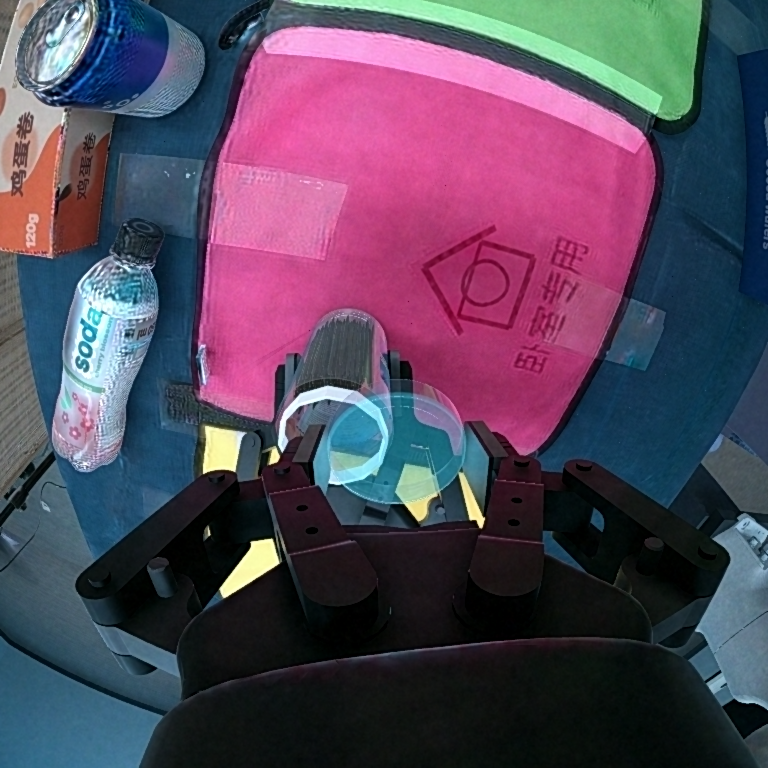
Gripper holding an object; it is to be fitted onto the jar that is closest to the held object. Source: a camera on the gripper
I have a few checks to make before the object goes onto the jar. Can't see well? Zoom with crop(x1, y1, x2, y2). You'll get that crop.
crop(190, 200, 620, 630)
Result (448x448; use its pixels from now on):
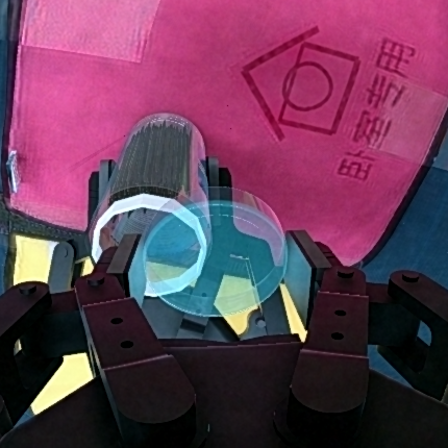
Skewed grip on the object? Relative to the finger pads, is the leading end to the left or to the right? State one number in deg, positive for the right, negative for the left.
0.2
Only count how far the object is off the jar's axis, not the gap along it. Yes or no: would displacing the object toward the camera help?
No
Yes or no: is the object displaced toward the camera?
Yes
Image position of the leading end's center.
(214, 247)
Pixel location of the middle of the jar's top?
(148, 254)
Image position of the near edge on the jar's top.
(148, 204)
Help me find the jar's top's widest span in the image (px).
114 px
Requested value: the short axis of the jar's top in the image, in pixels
90 px
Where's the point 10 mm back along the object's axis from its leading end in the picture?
(215, 263)
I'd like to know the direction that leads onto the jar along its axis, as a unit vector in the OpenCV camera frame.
[-0.01, -0.47, 0.88]
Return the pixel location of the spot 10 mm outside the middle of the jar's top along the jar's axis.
(145, 269)
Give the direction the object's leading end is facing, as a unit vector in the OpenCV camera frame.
[-0.02, -0.48, 0.88]
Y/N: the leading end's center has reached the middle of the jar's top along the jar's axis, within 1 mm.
No
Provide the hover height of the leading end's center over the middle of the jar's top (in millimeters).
5.7 mm
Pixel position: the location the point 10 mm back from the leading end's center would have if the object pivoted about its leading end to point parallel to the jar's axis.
(215, 263)
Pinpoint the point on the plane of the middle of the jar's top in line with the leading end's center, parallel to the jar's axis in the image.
(213, 239)
